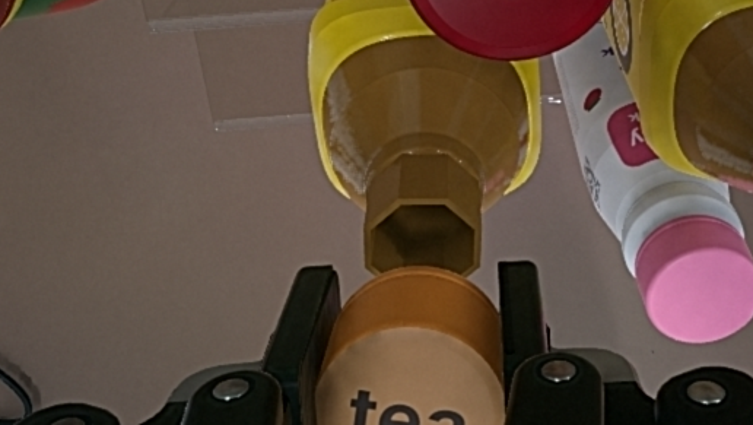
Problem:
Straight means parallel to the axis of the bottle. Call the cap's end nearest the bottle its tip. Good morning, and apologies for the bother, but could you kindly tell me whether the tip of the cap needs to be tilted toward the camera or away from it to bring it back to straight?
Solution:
Toward

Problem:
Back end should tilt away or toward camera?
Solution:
away

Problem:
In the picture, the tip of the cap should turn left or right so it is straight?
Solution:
left
